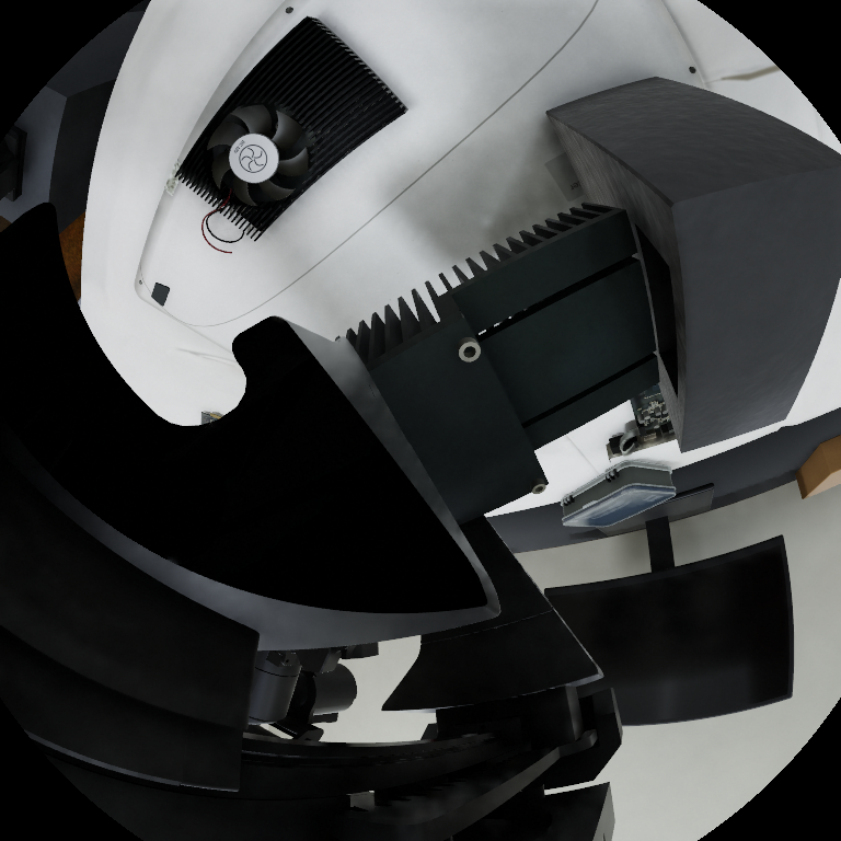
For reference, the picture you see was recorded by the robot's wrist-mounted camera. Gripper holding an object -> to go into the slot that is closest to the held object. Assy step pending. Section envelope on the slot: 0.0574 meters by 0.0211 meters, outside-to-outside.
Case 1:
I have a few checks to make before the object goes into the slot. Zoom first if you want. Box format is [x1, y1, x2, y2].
[360, 60, 770, 470]
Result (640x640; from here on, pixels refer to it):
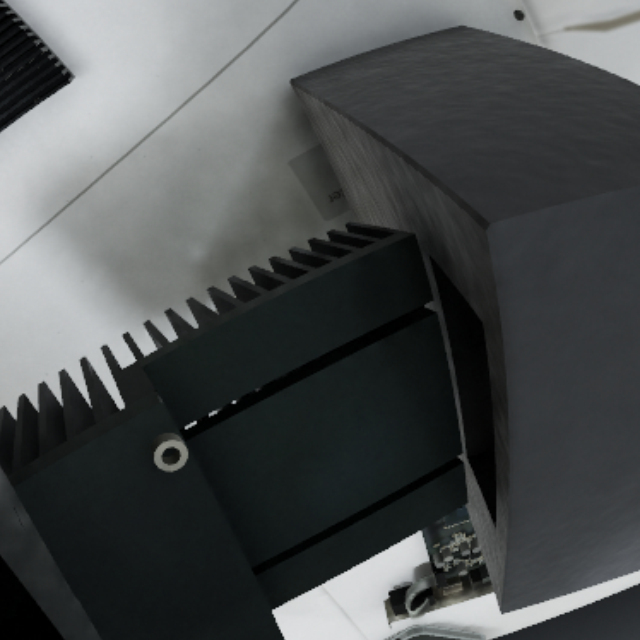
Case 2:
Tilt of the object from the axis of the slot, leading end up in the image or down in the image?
Up
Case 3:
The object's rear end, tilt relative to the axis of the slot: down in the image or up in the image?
Down
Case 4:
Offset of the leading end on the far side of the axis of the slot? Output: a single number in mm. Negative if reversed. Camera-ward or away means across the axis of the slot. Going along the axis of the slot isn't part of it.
-0.4
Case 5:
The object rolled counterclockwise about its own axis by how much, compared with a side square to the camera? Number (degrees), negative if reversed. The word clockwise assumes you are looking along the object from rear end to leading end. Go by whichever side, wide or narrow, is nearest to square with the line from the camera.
-33
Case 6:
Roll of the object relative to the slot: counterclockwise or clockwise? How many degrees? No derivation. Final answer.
Counterclockwise, 13°
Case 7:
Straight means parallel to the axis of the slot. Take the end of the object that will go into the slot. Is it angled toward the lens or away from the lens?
Away from the lens
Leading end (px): (421, 366)
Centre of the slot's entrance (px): (474, 407)
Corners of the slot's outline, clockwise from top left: (428, 253), (482, 322), (495, 530), (466, 457)
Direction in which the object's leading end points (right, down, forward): [0.86, -0.45, -0.24]
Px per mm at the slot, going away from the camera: 1.0
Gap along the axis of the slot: 7.7 mm
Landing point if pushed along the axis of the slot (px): (456, 354)
